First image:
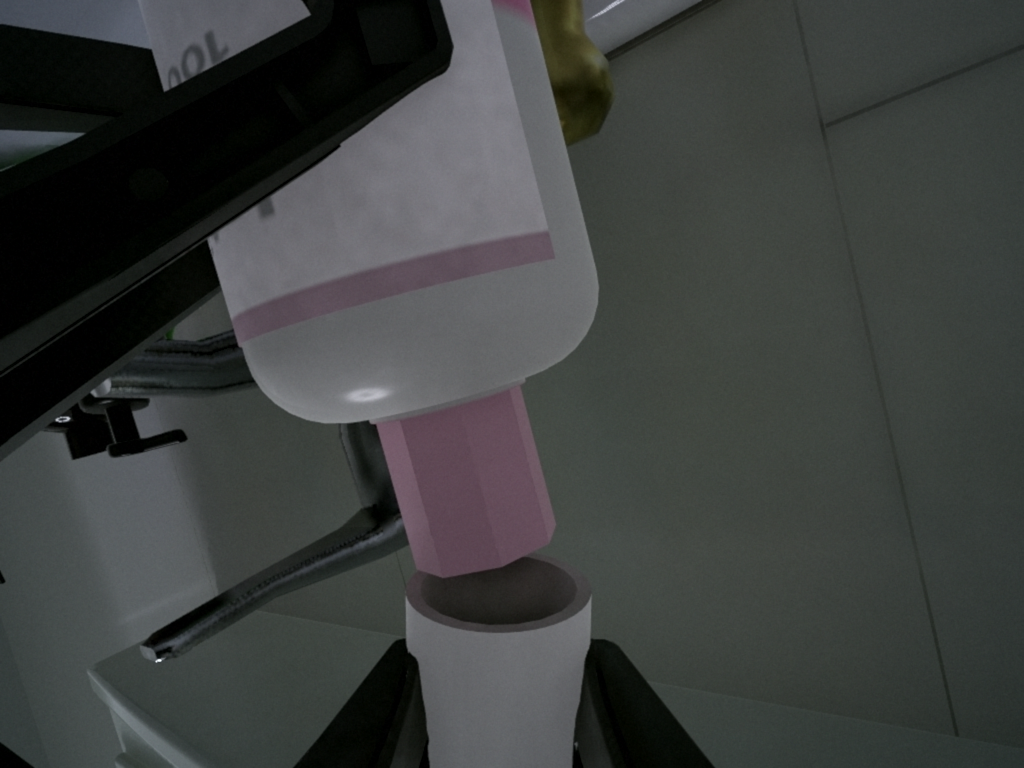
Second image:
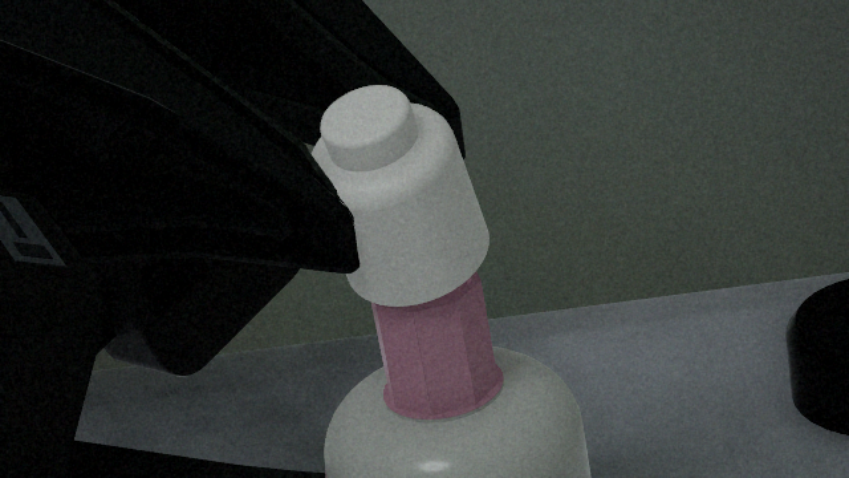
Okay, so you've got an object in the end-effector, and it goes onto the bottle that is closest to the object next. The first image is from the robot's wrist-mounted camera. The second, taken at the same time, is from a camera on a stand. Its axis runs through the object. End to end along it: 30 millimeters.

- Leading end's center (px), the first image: [498, 586]
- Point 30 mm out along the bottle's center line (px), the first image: [547, 763]
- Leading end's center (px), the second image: [417, 253]
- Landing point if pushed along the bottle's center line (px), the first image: [488, 547]
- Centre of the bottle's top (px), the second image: [423, 282]
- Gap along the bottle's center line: 5 mm
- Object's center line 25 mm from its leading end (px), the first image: [497, 761]

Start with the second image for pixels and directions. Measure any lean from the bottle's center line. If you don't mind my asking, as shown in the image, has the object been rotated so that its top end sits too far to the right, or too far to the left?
Its top end sits 8° too far to the left.

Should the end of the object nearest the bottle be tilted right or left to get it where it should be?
left
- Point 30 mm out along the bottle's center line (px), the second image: [392, 112]
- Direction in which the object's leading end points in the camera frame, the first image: [0.01, -0.99, -0.17]
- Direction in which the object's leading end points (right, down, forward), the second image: [0.27, 0.72, 0.64]

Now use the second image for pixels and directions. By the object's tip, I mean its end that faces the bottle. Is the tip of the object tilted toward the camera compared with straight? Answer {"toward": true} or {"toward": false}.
{"toward": false}

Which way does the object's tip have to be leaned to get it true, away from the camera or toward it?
Toward

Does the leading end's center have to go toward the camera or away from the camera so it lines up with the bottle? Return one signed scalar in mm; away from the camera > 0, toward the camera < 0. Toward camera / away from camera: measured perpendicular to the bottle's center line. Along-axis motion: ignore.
0
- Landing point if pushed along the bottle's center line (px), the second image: [422, 282]
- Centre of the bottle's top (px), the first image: [488, 546]
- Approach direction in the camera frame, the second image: [0.16, 0.88, 0.44]

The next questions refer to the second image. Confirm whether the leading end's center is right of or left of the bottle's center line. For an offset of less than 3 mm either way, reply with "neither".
neither
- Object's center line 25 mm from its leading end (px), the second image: [371, 135]
